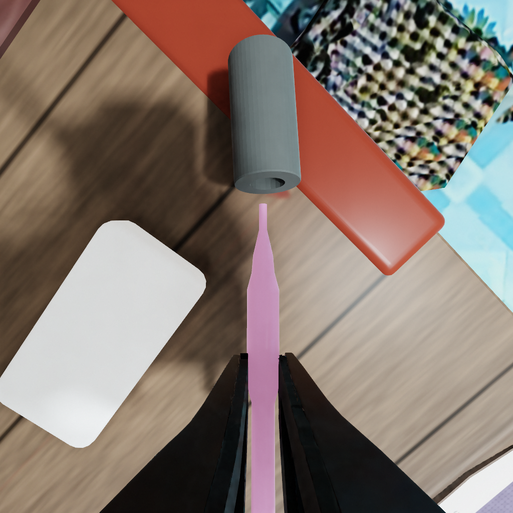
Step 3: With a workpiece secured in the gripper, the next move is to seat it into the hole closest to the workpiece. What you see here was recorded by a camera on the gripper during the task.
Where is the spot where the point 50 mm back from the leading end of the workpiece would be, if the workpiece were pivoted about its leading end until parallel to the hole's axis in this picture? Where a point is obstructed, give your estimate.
(271, 348)
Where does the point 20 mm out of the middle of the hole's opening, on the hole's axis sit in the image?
(270, 237)
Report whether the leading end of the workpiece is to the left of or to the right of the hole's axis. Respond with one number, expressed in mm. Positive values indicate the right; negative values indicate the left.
-2
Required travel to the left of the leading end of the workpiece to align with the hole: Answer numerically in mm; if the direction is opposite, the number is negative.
-2
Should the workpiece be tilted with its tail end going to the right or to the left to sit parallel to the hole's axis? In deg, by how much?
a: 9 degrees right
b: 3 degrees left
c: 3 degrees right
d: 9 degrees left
c
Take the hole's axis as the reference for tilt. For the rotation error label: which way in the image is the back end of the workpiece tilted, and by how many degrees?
Left, 3°
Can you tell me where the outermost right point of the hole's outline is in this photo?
(285, 182)
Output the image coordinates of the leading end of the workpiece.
(263, 204)
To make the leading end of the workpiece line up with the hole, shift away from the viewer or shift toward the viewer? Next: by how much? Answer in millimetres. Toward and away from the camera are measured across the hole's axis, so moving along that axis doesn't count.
Away, 5 mm
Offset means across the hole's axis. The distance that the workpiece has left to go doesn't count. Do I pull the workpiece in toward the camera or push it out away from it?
Push it out away from the camera, 5 mm.
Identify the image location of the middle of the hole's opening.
(267, 184)
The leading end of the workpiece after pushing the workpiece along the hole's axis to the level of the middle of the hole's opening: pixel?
(261, 179)
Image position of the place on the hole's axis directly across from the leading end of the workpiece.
(268, 207)
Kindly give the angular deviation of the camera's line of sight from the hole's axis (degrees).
71 degrees
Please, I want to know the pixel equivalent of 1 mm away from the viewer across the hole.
0.9
